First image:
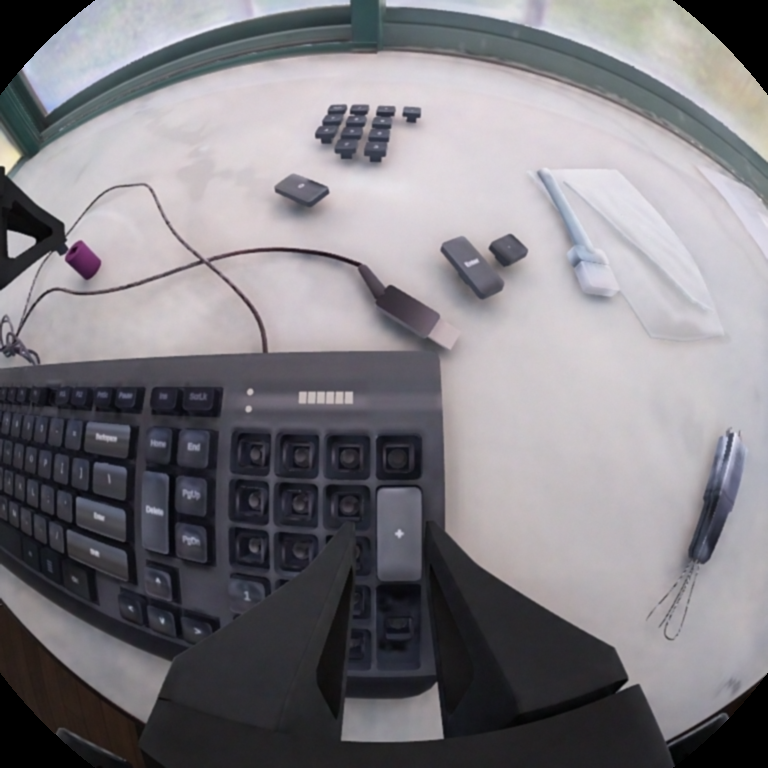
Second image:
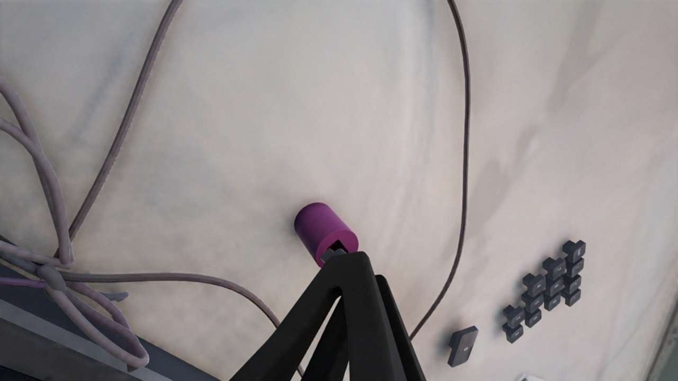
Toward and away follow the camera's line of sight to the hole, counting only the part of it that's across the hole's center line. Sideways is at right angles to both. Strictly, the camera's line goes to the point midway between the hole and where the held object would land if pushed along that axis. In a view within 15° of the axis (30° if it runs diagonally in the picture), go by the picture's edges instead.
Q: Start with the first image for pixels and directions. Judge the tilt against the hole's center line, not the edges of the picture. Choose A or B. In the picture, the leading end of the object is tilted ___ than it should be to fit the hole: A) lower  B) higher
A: A

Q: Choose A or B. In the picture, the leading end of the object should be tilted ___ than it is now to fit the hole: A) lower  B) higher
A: B

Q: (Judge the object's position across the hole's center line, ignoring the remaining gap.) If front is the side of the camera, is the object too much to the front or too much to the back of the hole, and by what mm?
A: Too much to the back, 1.4 mm.

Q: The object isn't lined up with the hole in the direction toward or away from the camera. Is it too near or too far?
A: Too far

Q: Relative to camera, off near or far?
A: Far

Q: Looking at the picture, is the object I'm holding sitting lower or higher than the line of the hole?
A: lower

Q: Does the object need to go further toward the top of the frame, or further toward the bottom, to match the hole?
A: Further toward the top

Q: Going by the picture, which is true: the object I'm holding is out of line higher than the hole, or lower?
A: lower
